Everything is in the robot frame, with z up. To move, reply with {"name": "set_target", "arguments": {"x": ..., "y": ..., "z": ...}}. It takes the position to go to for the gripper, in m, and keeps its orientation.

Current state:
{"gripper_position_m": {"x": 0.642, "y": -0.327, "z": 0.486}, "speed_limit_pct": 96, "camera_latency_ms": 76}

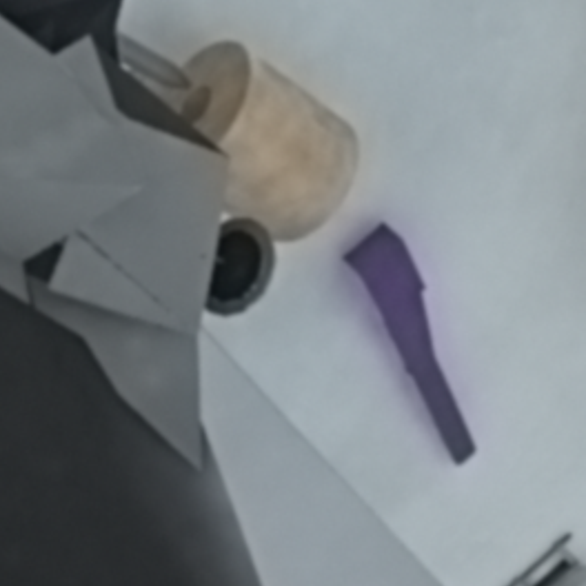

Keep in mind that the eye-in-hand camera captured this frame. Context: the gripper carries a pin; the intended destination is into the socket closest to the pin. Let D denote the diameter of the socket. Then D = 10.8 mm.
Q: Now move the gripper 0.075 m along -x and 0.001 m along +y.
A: {"name": "set_target", "arguments": {"x": 0.567, "y": -0.326, "z": 0.486}}
